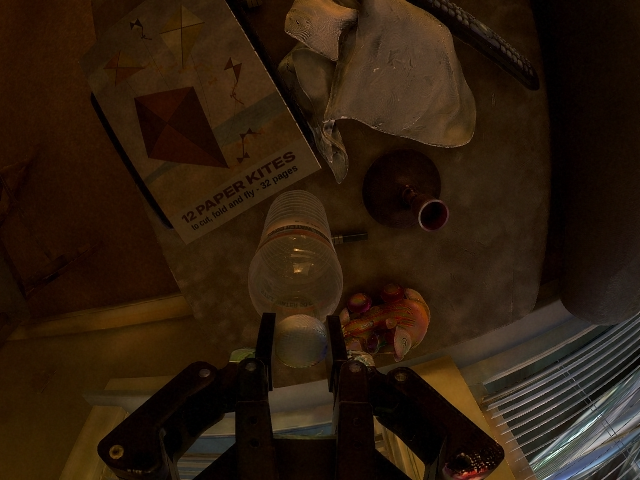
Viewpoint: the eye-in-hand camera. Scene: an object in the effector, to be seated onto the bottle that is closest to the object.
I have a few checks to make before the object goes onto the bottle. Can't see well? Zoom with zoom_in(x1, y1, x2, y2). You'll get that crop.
zoom_in(240, 270, 340, 370)
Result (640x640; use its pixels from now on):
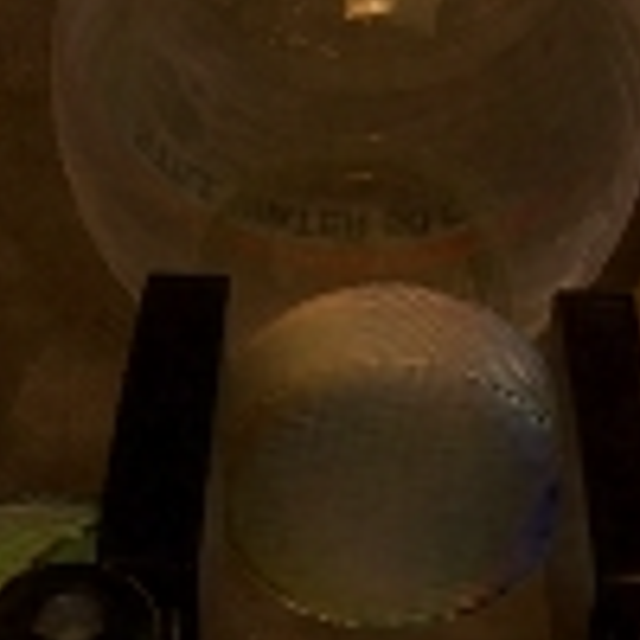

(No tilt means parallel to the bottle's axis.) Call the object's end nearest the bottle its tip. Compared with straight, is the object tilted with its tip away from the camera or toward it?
It's tilted with its tip away from the camera.

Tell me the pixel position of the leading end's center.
x=388, y=426

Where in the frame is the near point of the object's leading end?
x=389, y=282

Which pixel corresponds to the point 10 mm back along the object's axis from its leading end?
x=390, y=503

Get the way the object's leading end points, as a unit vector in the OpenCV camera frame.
[-0.07, -0.34, 0.94]

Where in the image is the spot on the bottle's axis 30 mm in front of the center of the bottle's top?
x=350, y=623

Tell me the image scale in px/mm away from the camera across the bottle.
8.7

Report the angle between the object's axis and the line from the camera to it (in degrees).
38

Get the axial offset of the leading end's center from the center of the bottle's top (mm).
7.7

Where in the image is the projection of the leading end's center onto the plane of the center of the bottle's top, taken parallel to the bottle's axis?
x=387, y=367

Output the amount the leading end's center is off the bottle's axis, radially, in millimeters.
3.1
